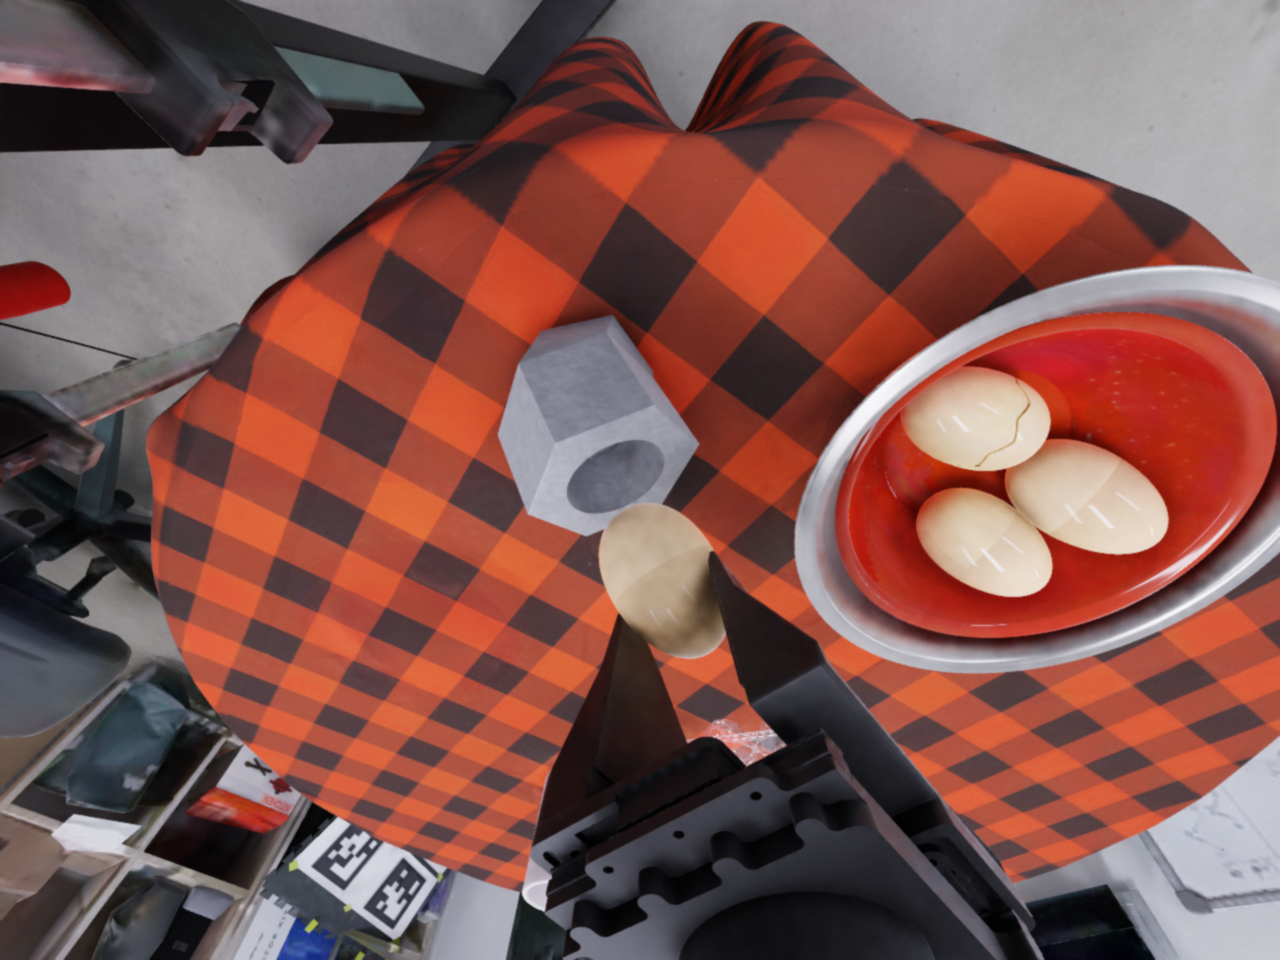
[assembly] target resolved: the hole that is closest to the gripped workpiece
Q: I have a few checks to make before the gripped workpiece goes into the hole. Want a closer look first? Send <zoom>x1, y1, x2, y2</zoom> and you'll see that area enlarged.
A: <zoom>400, 390, 740, 730</zoom>
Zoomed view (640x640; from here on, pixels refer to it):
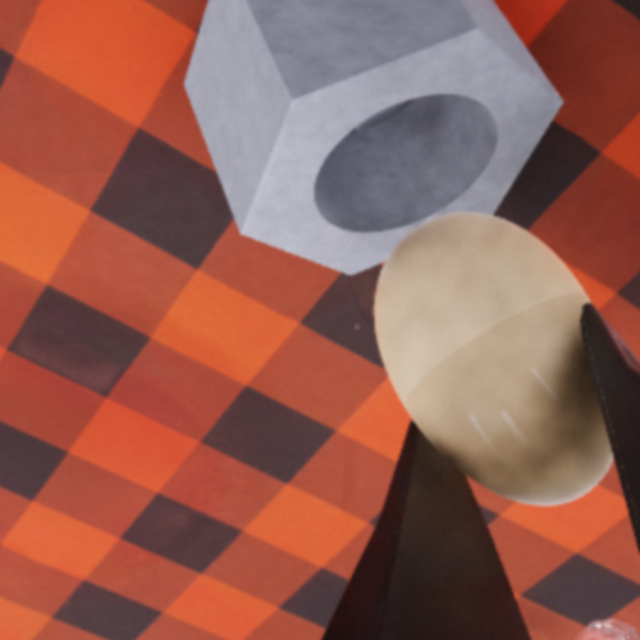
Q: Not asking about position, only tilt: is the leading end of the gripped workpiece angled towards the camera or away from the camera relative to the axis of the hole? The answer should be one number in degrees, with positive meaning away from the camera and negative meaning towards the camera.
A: -14
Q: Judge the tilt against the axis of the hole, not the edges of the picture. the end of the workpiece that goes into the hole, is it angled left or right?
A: left
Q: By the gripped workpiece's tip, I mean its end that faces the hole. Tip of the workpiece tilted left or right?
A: Left
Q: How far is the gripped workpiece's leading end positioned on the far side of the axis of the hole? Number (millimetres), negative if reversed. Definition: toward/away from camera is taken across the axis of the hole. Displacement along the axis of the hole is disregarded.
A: 0
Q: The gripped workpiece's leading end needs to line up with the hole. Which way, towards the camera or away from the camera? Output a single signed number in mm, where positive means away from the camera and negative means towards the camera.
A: 0
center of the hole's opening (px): (408, 167)
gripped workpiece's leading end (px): (420, 229)
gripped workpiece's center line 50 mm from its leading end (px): (543, 426)
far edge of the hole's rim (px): (432, 214)
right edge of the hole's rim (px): (496, 121)
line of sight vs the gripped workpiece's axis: 72°
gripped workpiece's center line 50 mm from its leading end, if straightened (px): (521, 425)
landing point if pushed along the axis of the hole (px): (393, 176)
